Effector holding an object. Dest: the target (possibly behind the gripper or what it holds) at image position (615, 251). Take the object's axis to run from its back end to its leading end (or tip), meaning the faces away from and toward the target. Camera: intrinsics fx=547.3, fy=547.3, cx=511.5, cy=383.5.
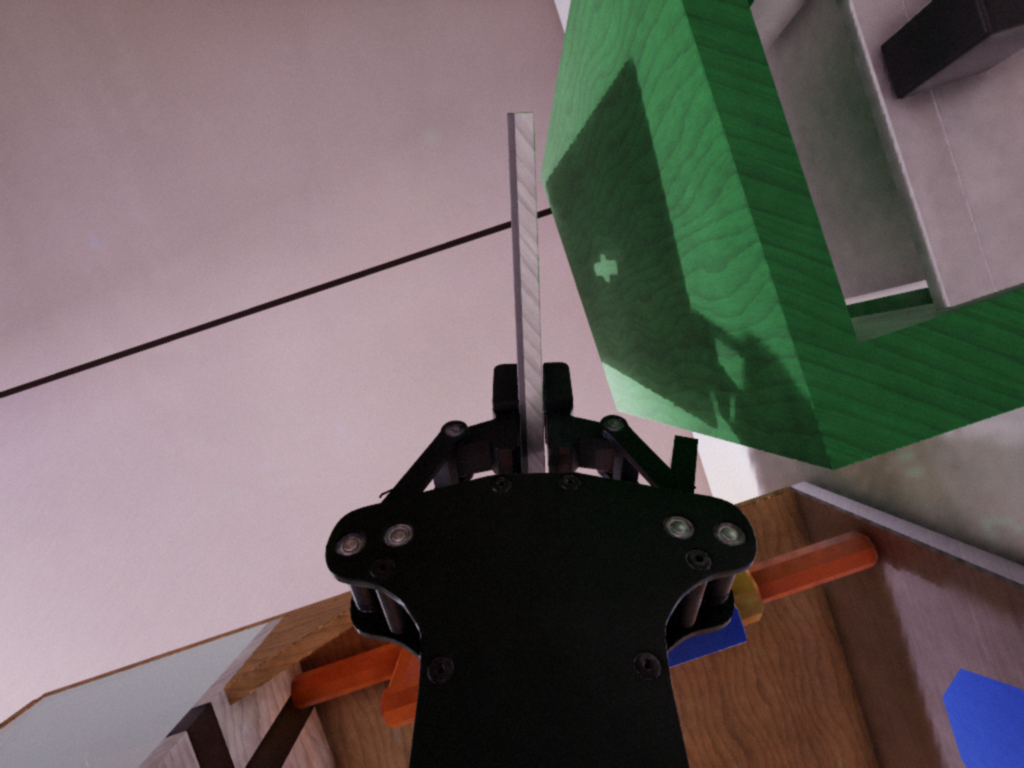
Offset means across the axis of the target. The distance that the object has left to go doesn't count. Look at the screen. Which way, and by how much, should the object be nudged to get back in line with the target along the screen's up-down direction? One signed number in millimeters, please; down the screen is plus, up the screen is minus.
-9.9 mm
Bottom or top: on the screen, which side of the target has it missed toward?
bottom
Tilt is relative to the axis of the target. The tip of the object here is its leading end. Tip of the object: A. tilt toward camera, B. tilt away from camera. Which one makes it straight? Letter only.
B
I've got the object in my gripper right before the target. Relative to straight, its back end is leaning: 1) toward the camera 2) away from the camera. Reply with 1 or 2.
2
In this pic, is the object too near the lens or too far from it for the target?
Too far
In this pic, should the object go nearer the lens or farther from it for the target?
Nearer
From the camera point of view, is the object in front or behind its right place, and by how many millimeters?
Behind, 19.9 mm
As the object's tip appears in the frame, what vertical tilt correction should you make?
Tip tilted up
